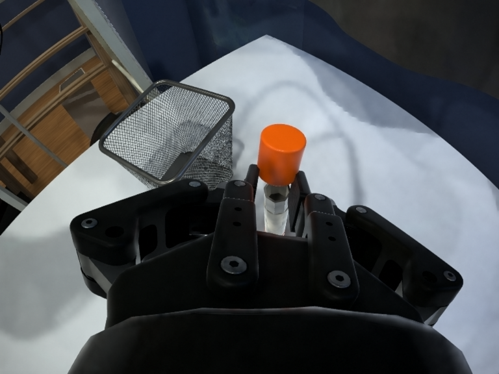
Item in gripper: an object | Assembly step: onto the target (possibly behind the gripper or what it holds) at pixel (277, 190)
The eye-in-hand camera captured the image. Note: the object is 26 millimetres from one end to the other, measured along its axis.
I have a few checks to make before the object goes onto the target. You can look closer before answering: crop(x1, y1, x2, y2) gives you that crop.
crop(240, 120, 350, 230)
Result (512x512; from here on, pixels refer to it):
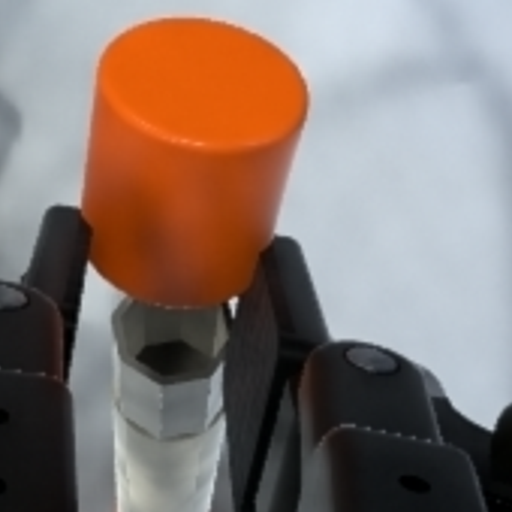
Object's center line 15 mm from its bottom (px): (190, 151)
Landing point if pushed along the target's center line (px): (170, 336)
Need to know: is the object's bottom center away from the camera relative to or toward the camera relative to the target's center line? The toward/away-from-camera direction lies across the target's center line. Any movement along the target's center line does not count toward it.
Toward
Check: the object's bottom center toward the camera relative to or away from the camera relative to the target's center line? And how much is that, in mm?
Toward, 1.6 mm
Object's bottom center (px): (172, 240)
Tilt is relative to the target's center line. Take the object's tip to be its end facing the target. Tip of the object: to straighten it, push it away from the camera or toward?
Away
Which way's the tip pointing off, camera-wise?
Toward the camera.
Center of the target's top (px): (174, 327)
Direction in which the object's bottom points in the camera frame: [-0.06, 0.66, 0.75]
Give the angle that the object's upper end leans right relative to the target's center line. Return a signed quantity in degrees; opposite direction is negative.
7
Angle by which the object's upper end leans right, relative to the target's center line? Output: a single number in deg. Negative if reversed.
7
